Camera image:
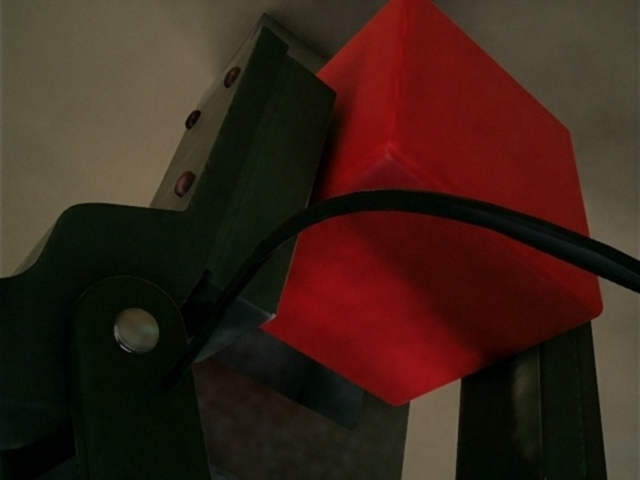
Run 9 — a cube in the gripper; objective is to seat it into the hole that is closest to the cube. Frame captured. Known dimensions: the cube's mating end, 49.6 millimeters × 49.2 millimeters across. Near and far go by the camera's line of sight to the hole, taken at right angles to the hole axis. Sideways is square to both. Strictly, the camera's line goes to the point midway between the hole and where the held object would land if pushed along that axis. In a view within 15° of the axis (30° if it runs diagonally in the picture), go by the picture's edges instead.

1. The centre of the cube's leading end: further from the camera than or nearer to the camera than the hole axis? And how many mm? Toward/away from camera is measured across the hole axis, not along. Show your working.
Leading end at [321, 264], hole at [289, 292]
Gap along the axis ≈ 17.5 mm
Pushed straight in, it lands at [280, 297]
Its miss has a component of 10.9 px nearer to the camera
Scale that way ≈ 3.12 px/mm
Offset = 10.9 / 3.12 = 3.5 mm
Answer: 3.5 mm nearer

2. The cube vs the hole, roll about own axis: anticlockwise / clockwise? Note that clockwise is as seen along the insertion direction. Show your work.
Across its leading end, its midline runs from [229, 204] to [402, 317]
Matched to the hole, that would run from [230, 202] to [401, 319]
So it's rolled about 2° anticlockwise
Answer: anticlockwise

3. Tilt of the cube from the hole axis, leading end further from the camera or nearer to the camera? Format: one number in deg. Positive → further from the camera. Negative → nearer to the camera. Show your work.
If it were straight, the cube would be seen about 46° from end-on
It's seen about 50° from end-on
Its back end leans 50 - 46 = 4° further from the camera, so its leading end points nearer to the camera
Answer: -4

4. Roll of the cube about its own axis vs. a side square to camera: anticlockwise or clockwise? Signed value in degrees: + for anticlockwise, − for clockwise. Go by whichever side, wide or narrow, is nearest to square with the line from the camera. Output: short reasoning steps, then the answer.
Across its leading end, its midline runs from [229, 204] to [402, 317]
Square to the camera, that would run from [256, 174] to [387, 355]
So it's rolled about 31° anticlockwise
Answer: +31

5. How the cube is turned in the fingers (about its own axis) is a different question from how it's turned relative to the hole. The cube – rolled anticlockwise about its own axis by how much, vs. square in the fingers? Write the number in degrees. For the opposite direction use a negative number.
0
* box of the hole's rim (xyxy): [158, 166, 385, 433]
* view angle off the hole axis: 42 degrees
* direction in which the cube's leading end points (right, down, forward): [-0.62, 0.47, 0.62]
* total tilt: 5 degrees
